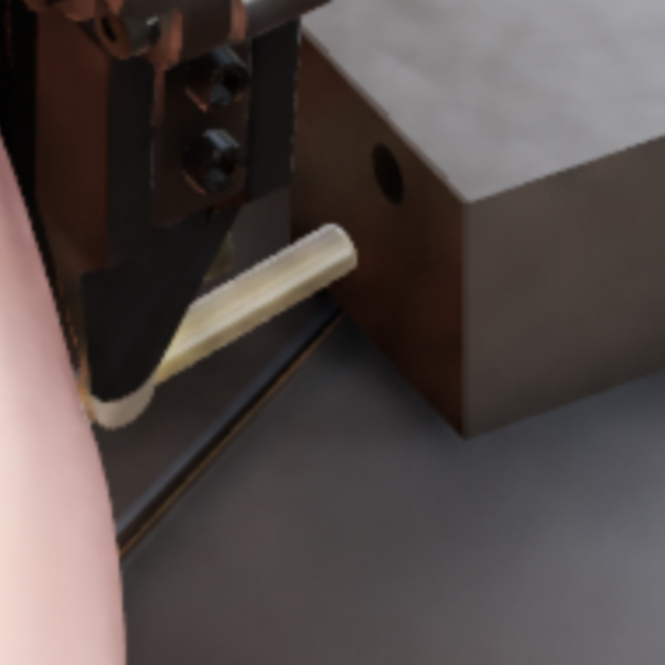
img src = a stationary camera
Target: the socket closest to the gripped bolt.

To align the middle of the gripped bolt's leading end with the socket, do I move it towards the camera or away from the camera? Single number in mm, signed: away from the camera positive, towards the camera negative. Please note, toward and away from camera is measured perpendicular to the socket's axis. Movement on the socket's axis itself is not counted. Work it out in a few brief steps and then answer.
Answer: Leading end at (343, 244), socket at (388, 174)
Gap along the axis ≈ 7.5 mm
Pushed straight in, it lands at (411, 221)
Its miss has a component of 7.1 px towards the camera
Scale that way ≈ 3.99 px/mm
Offset = 7.1 / 3.99 = 1.8 mm
Answer: +1.8

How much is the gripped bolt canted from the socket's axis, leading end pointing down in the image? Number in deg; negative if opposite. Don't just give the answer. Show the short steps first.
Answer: Leading end at (343, 244)
20 mm back along its center line: (173, 344)
If it were straight, that would be at (157, 309)
The difference has a component of 38.7 px down in the image
At about 10.6 px/mm, that's 38.7 / 10.6 = 3.7 mm
Its back end leans asin(3.7 / 20) = 11° that way, so its leading end points up in the image
Answer: -11

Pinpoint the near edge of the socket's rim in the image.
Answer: (400, 169)

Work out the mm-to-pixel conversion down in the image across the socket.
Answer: 10.4

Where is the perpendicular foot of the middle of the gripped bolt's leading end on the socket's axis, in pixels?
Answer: (320, 197)
